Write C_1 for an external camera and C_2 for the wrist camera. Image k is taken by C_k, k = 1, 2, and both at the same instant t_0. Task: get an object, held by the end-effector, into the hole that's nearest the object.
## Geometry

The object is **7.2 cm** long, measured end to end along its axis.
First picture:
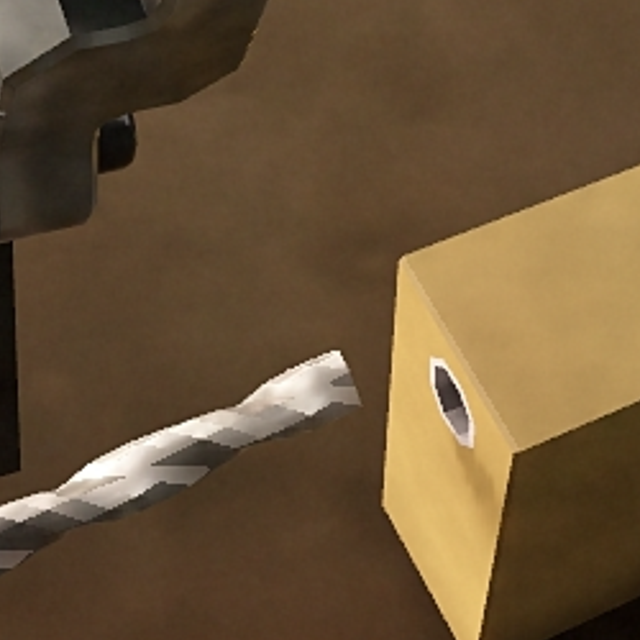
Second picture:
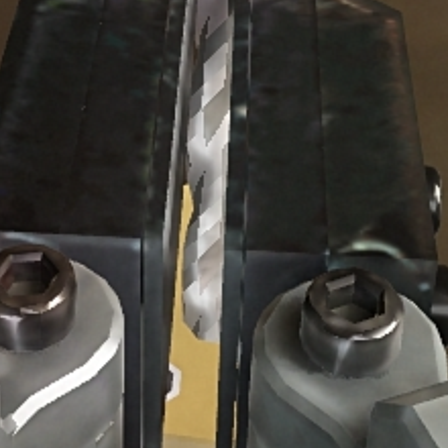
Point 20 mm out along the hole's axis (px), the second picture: [142, 222]
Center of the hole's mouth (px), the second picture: [141, 380]
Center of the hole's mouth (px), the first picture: [451, 402]
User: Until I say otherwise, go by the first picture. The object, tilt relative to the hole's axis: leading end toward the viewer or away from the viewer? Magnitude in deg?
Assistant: Toward, 4.7°
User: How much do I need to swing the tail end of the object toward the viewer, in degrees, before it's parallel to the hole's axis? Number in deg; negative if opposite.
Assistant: 4.7
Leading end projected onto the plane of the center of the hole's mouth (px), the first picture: [416, 350]
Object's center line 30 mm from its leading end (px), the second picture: [215, 65]
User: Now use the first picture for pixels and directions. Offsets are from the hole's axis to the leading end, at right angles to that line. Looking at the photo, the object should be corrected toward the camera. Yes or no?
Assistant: Yes
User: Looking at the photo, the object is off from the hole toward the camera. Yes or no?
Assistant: No
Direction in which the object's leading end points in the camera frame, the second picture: [-0.02, 0.97, 0.26]
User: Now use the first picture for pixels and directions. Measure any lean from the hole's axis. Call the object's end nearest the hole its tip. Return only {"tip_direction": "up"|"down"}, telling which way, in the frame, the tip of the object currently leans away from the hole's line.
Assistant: {"tip_direction": "up"}
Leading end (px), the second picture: [206, 328]
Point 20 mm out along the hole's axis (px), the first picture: [245, 487]
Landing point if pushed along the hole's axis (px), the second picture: [205, 381]
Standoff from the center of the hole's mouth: 6.9 mm
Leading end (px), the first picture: [348, 378]
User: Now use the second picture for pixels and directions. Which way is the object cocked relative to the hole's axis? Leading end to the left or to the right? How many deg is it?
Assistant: Left, 0.5°
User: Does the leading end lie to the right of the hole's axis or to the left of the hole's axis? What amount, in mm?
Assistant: Right, 6.9 mm
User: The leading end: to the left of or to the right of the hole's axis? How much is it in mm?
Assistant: Right, 6.9 mm
